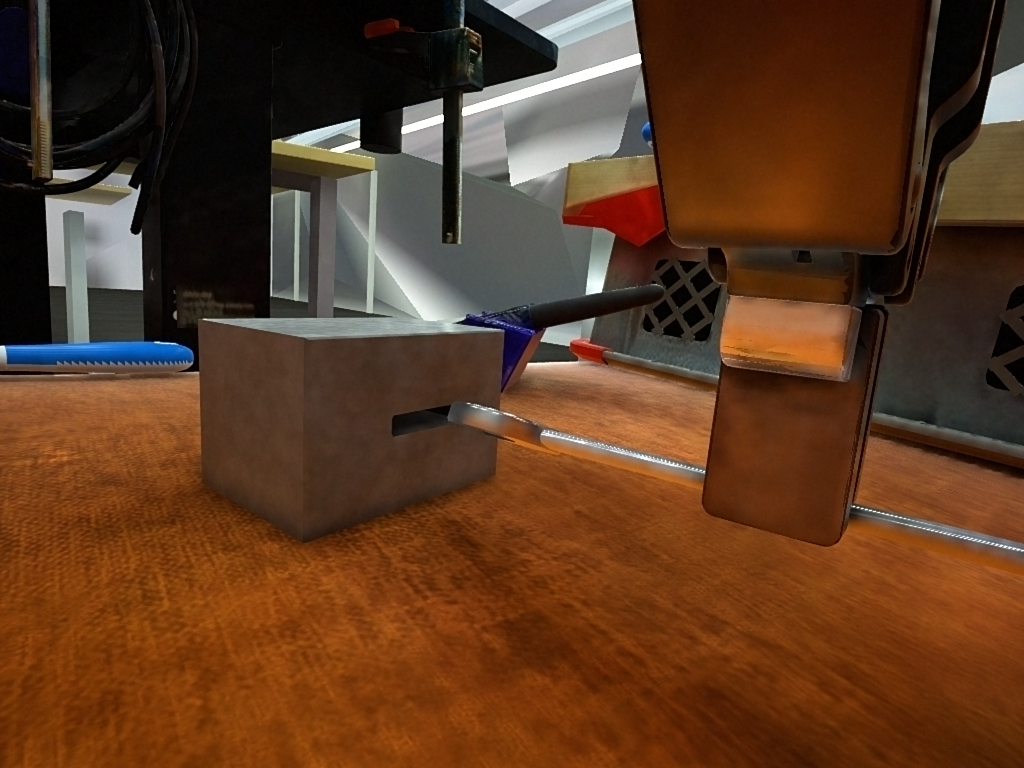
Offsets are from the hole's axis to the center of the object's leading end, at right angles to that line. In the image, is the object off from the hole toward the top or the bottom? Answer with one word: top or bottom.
top
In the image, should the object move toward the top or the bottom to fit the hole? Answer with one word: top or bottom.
bottom
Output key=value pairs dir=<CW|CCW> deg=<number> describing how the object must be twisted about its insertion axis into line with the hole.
dir=CCW deg=22
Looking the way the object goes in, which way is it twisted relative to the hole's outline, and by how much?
Clockwise, 22°
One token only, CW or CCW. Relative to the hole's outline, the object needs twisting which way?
CCW
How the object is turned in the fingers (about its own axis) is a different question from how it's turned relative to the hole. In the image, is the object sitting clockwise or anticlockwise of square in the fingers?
clockwise
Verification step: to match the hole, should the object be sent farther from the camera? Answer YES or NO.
YES
